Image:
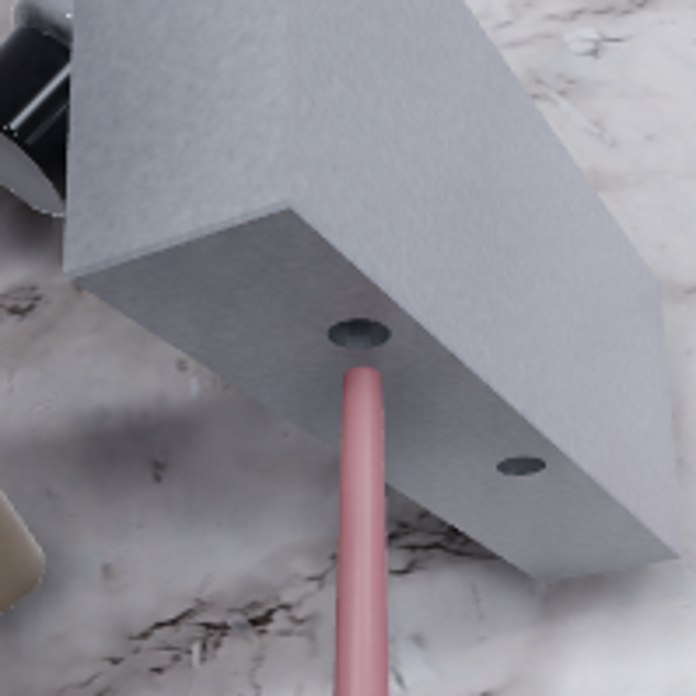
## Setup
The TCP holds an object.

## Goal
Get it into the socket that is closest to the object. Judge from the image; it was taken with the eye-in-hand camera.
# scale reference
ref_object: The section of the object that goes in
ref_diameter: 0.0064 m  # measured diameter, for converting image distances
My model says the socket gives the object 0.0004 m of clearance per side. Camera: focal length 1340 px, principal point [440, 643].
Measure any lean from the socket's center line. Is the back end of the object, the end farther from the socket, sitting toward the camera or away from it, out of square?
Away from it
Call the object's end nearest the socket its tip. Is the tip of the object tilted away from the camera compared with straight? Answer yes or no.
no
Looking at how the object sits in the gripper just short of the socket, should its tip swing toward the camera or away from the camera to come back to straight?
Its tip should swing 4.0° away from the camera.
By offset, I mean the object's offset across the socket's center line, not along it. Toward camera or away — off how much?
6.3 mm away from the camera.
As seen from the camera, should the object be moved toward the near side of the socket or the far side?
near
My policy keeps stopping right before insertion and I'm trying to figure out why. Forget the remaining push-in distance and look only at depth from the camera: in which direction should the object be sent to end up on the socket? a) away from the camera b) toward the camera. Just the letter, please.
b
